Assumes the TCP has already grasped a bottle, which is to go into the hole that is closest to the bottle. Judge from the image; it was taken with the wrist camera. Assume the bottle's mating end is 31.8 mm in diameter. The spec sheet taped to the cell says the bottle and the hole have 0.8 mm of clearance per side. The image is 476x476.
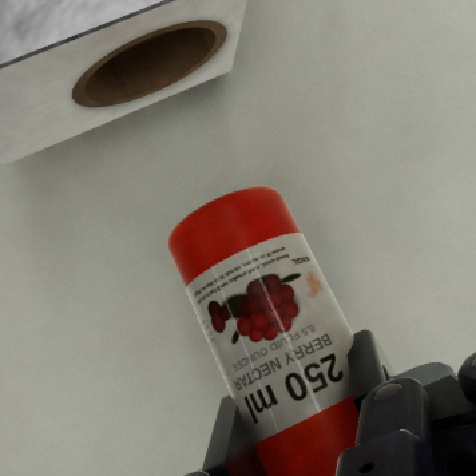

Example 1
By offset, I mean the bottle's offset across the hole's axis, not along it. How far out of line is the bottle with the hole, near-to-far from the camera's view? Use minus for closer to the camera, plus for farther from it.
+23.0 mm
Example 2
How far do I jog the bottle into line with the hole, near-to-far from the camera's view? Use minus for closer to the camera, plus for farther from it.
-23.0 mm
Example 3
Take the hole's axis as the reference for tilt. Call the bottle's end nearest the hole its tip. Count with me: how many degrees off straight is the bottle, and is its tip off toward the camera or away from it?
9 degrees, away from the camera.
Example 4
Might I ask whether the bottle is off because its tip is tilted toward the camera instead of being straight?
No
